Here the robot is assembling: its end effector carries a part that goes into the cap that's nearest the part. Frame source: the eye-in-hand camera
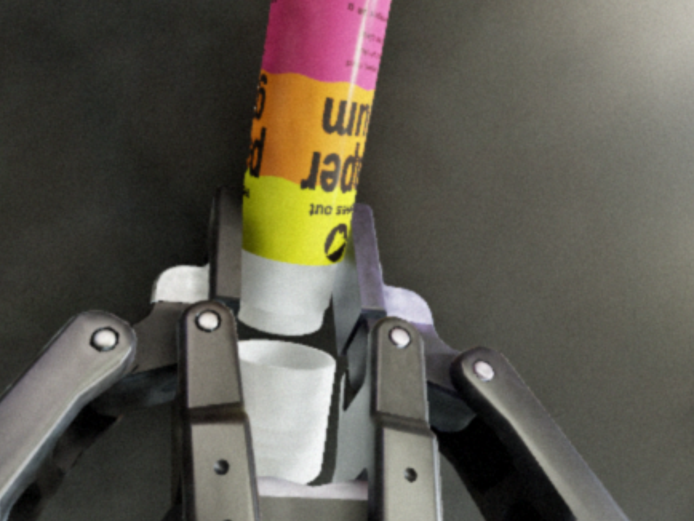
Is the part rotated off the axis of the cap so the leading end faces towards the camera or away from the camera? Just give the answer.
Away

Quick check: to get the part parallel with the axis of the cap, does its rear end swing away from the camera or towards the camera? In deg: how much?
Away, 11°

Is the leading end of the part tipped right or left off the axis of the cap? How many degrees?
Left, 1°

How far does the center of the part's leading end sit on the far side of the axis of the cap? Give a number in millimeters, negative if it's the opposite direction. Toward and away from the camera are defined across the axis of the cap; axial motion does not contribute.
-0.2

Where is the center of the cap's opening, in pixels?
[282, 353]

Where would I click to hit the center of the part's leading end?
[278, 317]

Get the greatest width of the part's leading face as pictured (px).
88 px

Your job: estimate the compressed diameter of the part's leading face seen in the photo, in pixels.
34 px

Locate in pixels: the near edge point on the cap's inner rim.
[280, 367]

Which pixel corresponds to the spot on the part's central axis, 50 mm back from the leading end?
[307, 141]

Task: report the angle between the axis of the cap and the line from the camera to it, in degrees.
76°

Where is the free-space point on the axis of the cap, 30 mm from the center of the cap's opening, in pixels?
[297, 247]

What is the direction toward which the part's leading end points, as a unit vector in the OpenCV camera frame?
[-0.17, 0.97, 0.16]

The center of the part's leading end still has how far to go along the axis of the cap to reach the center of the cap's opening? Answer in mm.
9.9 mm

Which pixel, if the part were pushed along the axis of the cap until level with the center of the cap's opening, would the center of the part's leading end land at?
[273, 352]

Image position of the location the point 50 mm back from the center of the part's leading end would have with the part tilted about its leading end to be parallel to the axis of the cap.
[303, 141]
